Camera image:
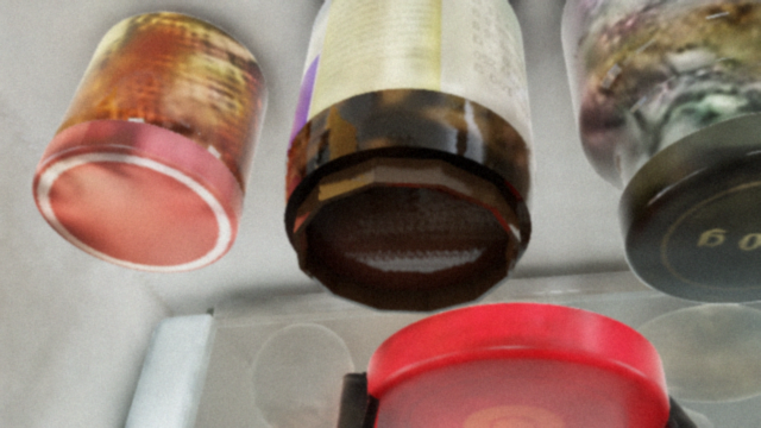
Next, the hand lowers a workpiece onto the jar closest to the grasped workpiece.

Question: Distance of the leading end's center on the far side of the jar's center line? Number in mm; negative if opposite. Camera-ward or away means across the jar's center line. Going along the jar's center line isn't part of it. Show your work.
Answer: Leading end at (510, 379), jar at (405, 256)
Gap along the axis ≈ 32.4 mm
Pushed straight on, it lands at (502, 261)
Its miss has a component of 5.3 px away from the camera
Scale that way ≈ 2.31 px/mm
Offset = 5.3 / 2.31 = 2.3 mm
Answer: +2.3
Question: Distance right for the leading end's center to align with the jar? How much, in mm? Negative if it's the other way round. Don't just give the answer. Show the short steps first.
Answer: Leading end at (510, 379), jar at (405, 256)
Gap along the axis ≈ 32.4 mm
Pushed straight on, it lands at (502, 261)
Its miss has a component of 97.1 px right
Scale that way ≈ 3.97 px/mm
Offset = 97.1 / 3.97 = 24.5 mm
Answer: -24.5
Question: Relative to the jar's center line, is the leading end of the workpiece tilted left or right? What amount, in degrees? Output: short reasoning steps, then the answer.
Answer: Leading end at (510, 379)
10 mm back along its center line: (513, 422)
If it were straight, that would be at (513, 422)
The difference has a component of 0.1 px left
At about 4.73 px/mm, that's 0.1 / 4.73 = 0.0 mm
Its rear end leans asin(0.0 / 10) = 0° that way
Answer: 0 deg
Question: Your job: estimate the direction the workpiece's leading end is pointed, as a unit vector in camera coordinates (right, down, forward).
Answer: [0.06, -0.77, 0.64]
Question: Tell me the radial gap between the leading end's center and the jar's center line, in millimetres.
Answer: 24.6 mm
